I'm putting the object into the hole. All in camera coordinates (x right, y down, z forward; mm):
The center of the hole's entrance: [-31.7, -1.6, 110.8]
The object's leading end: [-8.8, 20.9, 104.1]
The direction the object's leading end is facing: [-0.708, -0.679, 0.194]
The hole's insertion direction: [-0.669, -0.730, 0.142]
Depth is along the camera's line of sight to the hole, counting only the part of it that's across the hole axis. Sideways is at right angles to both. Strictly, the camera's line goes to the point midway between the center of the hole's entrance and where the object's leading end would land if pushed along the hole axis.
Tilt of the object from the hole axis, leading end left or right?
left
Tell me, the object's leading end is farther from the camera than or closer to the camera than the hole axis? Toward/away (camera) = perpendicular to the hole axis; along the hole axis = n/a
closer
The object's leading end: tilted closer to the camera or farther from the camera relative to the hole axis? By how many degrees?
farther, 3.7 degrees
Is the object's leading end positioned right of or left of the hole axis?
right
